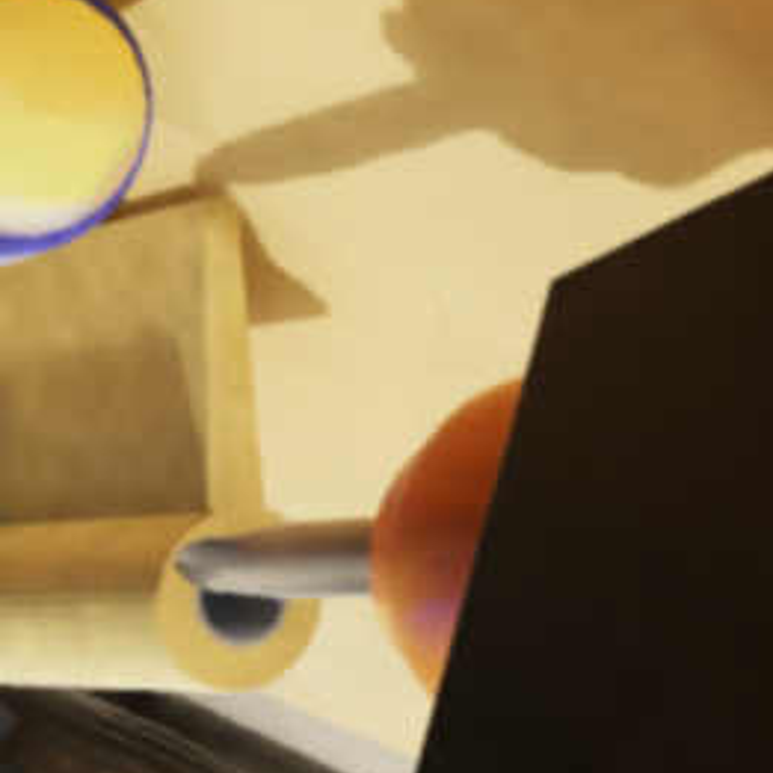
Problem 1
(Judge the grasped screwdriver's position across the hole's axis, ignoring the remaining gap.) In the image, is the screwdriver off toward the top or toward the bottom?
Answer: Top
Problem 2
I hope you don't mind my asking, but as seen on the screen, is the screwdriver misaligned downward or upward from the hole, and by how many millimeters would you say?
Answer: Upward, 3 mm
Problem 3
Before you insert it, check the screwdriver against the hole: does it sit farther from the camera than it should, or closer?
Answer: Closer
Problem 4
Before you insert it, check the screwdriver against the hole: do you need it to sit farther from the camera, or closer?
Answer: Farther
